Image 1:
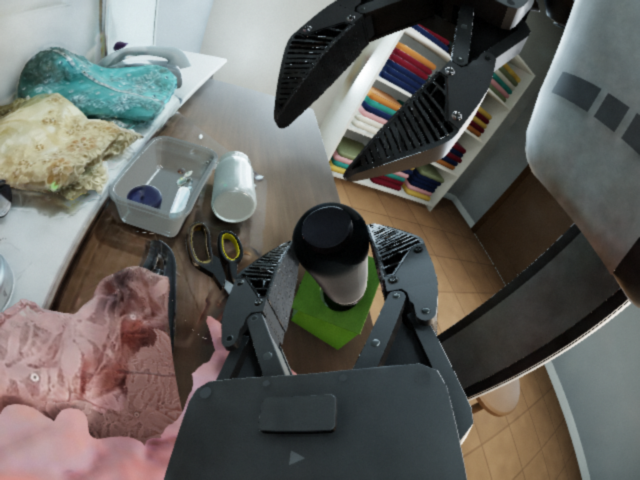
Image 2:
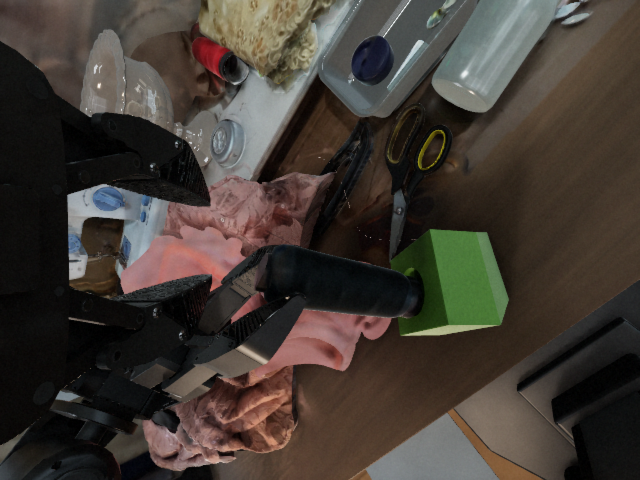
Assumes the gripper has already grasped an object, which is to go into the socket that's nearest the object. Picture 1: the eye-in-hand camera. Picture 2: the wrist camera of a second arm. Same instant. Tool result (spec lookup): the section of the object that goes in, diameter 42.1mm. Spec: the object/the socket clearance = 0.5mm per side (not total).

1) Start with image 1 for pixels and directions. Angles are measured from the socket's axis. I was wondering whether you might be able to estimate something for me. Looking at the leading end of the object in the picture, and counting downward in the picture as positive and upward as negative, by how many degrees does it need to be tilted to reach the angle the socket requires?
-10°

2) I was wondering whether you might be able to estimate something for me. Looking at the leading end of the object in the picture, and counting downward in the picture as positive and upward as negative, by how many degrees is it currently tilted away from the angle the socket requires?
+10°

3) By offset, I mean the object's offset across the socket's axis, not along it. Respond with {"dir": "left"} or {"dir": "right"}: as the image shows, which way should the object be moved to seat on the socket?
{"dir": "left"}

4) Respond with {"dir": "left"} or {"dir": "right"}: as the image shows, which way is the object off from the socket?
{"dir": "right"}

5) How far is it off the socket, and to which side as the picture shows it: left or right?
6.7 mm to the right

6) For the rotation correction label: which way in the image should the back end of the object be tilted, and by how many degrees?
Right, 3°

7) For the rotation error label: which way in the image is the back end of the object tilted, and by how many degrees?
Left, 3°

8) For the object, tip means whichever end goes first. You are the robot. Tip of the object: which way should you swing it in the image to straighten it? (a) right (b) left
b
